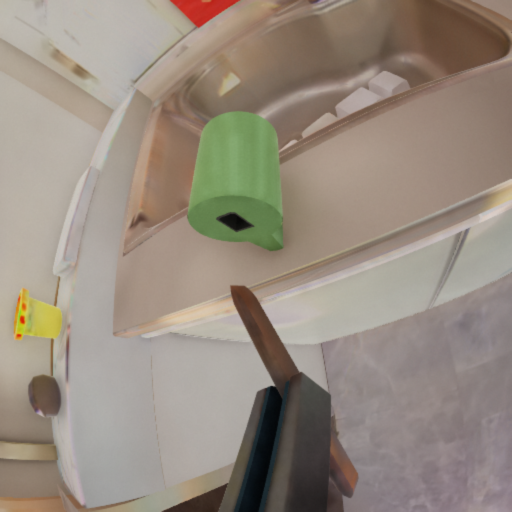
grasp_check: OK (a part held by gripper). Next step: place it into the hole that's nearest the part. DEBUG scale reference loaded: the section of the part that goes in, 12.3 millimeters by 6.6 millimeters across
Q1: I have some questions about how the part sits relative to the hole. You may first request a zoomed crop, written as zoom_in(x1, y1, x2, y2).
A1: zoom_in(120, 180, 350, 410)
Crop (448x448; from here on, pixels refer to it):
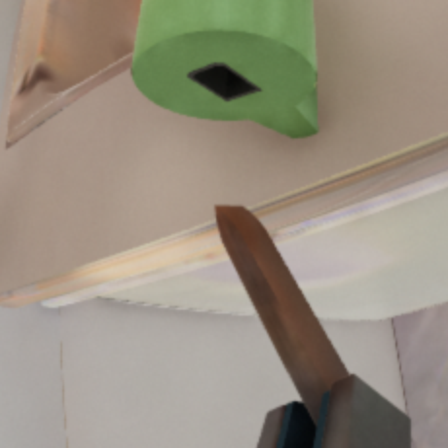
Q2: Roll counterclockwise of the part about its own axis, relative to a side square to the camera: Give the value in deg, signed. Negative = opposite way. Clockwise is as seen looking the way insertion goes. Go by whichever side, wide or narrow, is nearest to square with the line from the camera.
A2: 30
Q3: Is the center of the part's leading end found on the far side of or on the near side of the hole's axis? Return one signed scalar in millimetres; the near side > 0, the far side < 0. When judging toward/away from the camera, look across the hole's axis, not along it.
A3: 11
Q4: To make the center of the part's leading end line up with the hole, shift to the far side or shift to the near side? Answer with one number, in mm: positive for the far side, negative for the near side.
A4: 11
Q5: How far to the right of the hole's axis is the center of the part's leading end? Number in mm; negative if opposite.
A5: 2
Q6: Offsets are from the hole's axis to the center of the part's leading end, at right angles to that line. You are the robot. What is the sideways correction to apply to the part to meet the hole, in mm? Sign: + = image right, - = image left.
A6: -2 mm
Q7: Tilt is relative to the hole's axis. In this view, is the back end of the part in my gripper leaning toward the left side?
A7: No
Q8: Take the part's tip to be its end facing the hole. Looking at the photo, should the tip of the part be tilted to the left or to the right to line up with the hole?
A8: To the right.
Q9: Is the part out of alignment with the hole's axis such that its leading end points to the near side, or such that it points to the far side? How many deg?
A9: 5 deg to the far side
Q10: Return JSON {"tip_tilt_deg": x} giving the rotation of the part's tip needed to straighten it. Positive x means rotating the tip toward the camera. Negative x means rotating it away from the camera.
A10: {"tip_tilt_deg": 5}
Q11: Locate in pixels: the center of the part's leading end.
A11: (227, 205)
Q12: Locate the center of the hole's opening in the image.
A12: (223, 82)
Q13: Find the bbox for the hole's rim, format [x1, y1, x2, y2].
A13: [193, 66, 255, 98]
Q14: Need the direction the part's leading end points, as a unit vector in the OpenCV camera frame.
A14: [-0.46, -0.81, 0.36]
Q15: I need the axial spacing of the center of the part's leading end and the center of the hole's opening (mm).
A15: 38
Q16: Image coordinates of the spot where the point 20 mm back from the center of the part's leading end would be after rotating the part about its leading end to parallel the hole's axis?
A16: (226, 292)
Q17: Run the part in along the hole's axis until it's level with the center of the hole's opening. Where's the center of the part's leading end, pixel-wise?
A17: (232, 62)
